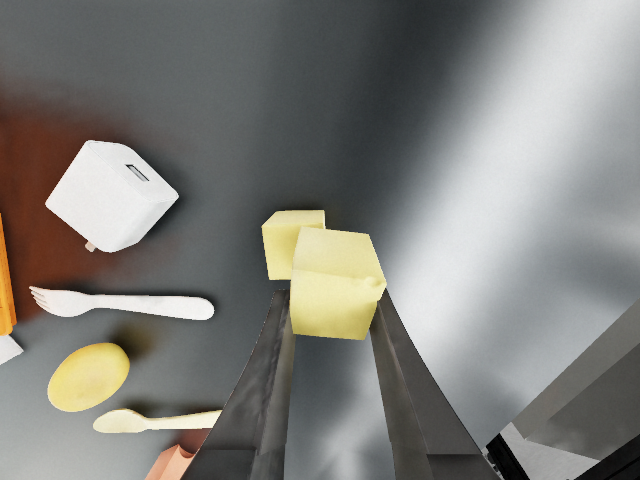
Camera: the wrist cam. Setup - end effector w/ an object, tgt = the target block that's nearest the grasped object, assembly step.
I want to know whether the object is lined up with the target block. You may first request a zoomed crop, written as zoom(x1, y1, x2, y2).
zoom(240, 170, 460, 390)
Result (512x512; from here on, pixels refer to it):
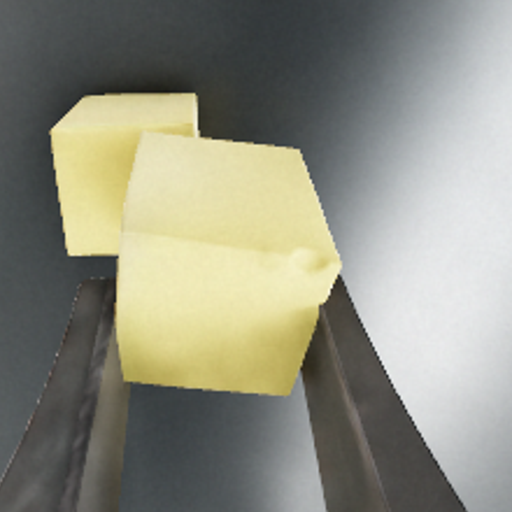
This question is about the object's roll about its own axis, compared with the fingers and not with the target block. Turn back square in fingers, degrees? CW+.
-10°
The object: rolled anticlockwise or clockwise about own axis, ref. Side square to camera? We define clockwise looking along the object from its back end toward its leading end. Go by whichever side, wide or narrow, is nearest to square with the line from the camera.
clockwise
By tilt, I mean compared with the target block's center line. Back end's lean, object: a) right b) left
a
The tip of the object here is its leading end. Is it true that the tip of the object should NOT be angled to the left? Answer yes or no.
yes
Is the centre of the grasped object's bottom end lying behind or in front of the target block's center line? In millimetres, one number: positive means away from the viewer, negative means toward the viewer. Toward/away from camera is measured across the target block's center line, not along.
-4.7
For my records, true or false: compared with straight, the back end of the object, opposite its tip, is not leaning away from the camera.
False
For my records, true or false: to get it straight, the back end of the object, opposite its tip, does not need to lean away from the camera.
True
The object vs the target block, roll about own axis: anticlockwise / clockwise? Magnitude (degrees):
9° clockwise
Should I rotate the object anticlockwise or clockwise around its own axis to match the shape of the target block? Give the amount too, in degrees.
9° anticlockwise
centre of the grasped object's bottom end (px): [210, 205]
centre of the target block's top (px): [127, 194]
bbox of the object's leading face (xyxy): [131, 129, 301, 268]
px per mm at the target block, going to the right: 4.1
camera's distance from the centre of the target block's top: 11.7 cm
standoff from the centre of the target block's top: 7.3 mm
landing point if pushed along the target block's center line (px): [210, 192]
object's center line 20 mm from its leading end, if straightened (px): [210, 248]
